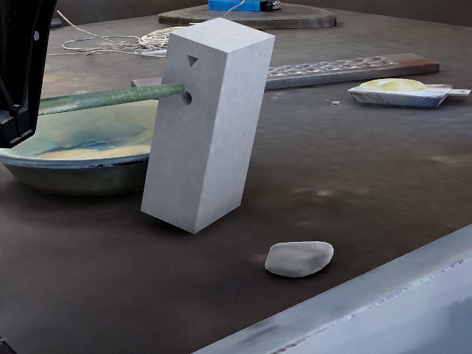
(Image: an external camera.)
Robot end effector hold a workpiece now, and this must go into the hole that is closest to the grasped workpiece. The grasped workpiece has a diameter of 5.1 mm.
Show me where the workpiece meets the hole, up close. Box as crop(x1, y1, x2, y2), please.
crop(120, 30, 220, 130)
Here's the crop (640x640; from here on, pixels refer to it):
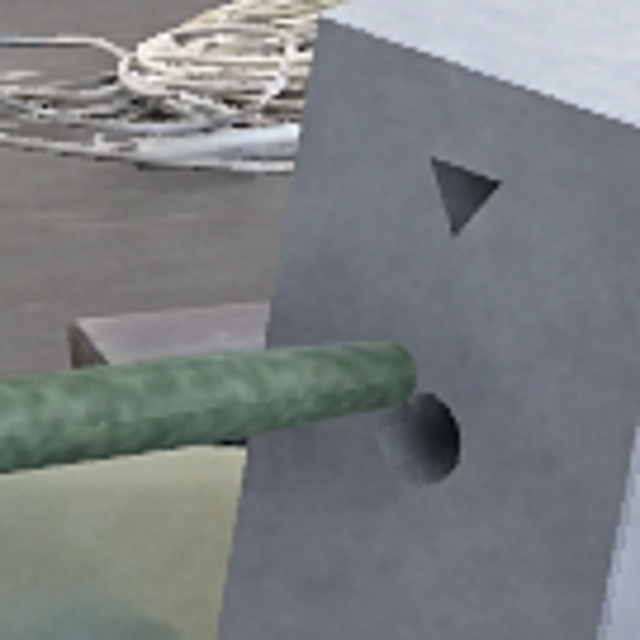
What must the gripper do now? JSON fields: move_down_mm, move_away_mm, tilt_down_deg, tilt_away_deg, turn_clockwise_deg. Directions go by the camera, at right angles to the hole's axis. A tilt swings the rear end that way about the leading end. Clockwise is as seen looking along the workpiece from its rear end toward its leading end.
{"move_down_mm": 4.0, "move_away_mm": 2.4, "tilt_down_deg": 7, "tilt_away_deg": 2, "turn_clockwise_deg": 0}
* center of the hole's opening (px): x=418, y=437
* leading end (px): x=397, y=373
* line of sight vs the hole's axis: 34°
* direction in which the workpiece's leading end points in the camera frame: [0.49, -0.15, 0.86]
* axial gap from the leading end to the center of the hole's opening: 3.1 mm
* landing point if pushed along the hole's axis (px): x=425, y=362
